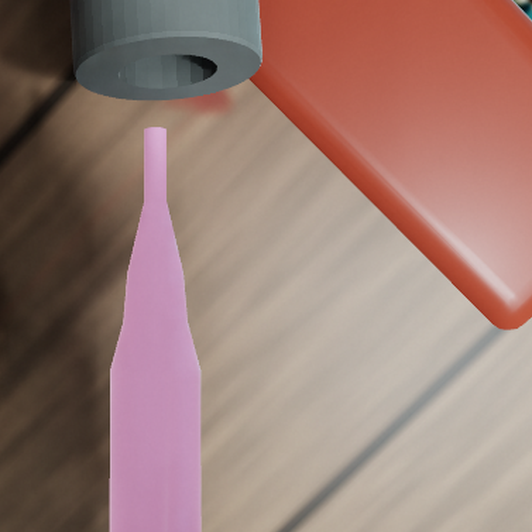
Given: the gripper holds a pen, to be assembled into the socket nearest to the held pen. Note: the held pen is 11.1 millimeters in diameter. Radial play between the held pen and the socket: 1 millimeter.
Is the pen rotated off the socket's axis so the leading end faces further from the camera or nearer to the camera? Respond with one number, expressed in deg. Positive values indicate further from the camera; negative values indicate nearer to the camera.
-1

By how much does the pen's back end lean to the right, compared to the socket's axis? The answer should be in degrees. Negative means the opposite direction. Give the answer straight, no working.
-3

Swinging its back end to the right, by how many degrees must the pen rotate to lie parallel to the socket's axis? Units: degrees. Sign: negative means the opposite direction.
+3

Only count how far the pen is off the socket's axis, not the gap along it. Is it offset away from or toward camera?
Toward

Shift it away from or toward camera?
Away
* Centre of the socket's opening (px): (167, 72)
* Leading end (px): (155, 129)
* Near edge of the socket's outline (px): (167, 54)
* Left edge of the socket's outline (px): (118, 76)
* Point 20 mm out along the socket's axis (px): (176, 222)
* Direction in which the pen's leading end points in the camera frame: [0.00, -1.00, 0.05]
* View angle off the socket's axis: 71°
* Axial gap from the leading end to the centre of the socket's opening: 8.9 mm
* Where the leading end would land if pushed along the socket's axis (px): (151, 60)
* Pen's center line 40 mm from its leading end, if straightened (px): (174, 452)
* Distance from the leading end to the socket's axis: 5.2 mm
